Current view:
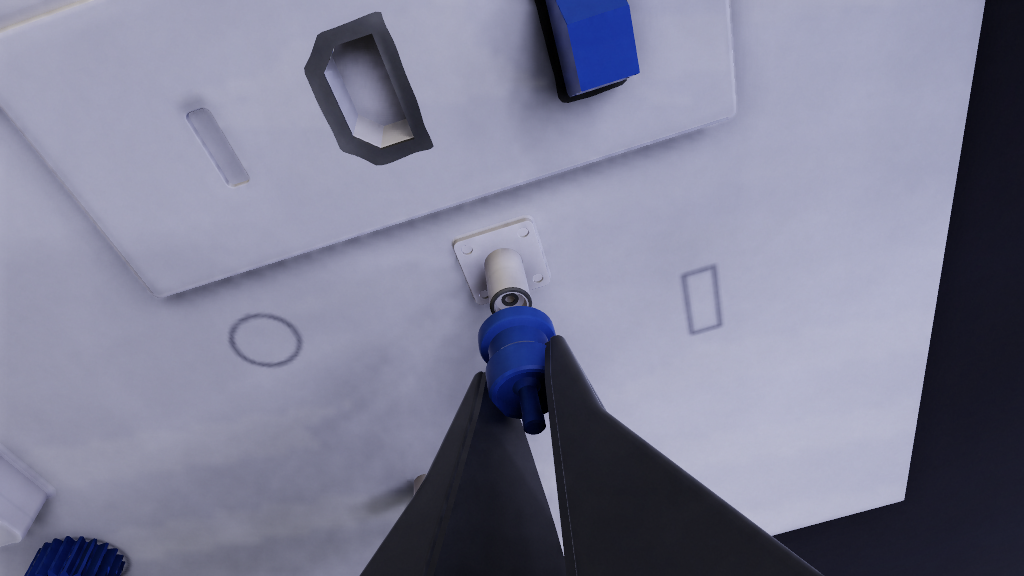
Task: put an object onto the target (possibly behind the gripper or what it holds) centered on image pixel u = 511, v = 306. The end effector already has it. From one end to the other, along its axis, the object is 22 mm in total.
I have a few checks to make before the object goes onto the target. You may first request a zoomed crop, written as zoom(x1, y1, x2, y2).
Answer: zoom(380, 230, 620, 470)
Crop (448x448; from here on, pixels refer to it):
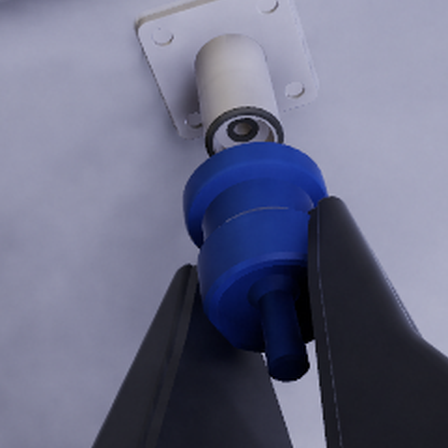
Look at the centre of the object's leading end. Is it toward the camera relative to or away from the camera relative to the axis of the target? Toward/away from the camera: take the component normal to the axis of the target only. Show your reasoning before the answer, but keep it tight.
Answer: Leading end at x=253, y=193, target at x=245, y=142
Gap along the axis ≈ 10.7 mm
Pushed straight on, it lands at x=241, y=128
Its miss has a component of 14.1 px toward the camera
Scale that way ≈ 7.59 px/mm
Offset = 14.1 / 7.59 = 1.9 mm
So: Toward
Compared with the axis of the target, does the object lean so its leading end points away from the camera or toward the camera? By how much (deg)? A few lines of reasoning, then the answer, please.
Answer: Leading end at x=253, y=193
20 mm back along its center line: x=286, y=354
If it were straight, that would be at x=282, y=345
The difference has a component of 9.4 px away from the camera
At about 8.23 px/mm, that's 9.4 / 8.23 = 1.1 mm
Its rear end leans asin(1.1 / 20) = 3° that way, so its leading end points toward the camera
So: 3 deg toward
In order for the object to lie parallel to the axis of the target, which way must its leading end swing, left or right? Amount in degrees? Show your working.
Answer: Leading end at x=253, y=193
20 mm back along its center line: x=286, y=354
If it were straight, that would be at x=282, y=345
The difference has a component of 2.0 px right
At about 11.98 px/mm, that's 2.0 / 11.98 = 0.2 mm
Its rear end leans asin(0.2 / 20) = 1° that way, so its leading end points left
So: 1 deg right
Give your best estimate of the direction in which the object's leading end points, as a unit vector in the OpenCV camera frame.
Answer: [-0.13, -0.62, 0.78]
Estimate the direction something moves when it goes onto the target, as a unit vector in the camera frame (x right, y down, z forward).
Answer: [-0.12, -0.57, 0.81]
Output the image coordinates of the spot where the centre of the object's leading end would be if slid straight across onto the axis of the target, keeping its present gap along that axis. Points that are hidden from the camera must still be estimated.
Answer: x=257, y=207
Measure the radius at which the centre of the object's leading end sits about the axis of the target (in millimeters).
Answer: 1.9
